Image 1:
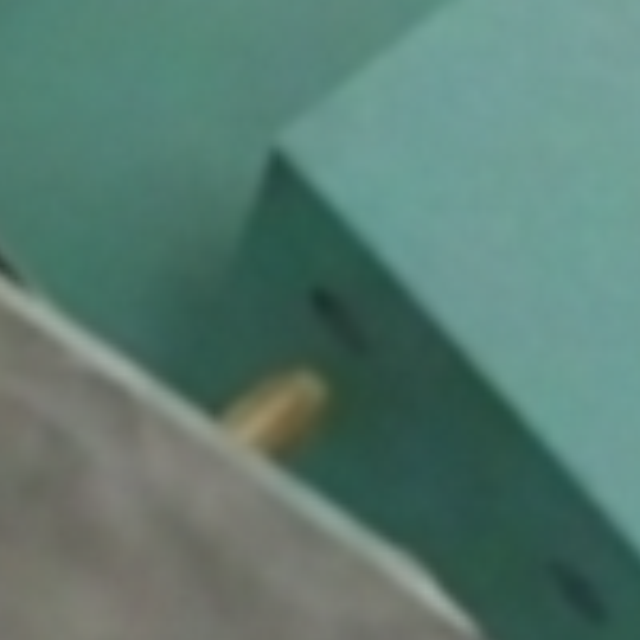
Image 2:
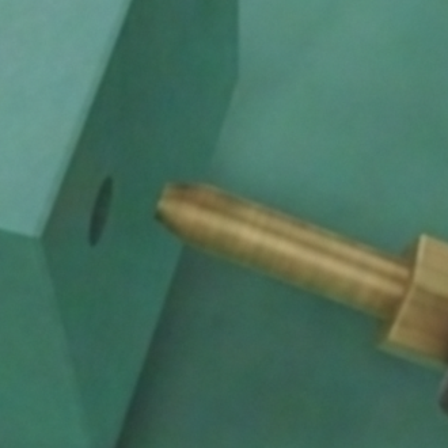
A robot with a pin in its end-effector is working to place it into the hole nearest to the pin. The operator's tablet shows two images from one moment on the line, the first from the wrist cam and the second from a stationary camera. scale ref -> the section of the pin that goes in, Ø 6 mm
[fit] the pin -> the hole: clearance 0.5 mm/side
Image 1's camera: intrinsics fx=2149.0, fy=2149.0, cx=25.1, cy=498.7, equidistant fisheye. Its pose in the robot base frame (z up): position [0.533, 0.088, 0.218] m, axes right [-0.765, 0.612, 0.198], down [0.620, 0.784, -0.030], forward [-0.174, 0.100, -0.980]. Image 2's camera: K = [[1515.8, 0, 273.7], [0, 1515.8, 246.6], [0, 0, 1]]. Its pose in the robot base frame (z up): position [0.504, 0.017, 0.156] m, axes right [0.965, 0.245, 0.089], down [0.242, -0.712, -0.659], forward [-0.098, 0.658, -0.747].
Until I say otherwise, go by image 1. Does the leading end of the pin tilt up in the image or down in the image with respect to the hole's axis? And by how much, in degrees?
up, 1°

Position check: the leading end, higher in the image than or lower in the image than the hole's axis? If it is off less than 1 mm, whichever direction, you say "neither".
lower

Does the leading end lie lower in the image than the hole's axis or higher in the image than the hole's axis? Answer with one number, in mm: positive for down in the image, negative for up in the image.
+3

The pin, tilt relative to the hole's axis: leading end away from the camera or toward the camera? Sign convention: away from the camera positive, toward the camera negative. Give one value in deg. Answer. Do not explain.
-14

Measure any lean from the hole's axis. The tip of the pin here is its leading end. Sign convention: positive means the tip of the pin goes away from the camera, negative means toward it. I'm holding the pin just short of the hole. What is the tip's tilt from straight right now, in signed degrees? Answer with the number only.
-14

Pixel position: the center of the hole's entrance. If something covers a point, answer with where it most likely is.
(339, 321)

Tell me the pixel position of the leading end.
(318, 383)

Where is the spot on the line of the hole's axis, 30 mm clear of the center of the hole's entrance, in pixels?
(64, 546)

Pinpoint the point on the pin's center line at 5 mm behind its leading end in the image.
(272, 423)

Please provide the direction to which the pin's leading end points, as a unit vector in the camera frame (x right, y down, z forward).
[0.76, -0.65, -0.07]

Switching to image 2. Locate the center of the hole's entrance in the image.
(101, 211)

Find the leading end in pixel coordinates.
(159, 200)

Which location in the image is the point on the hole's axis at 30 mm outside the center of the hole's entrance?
(411, 289)

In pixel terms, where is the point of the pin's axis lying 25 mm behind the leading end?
(401, 292)

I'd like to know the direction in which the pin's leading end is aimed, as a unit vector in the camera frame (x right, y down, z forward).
[-0.93, -0.35, -0.12]

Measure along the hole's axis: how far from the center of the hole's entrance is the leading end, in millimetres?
5 mm

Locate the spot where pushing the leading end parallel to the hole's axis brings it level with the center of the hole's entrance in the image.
(110, 188)

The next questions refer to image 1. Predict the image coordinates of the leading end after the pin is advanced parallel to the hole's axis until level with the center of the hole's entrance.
(360, 348)
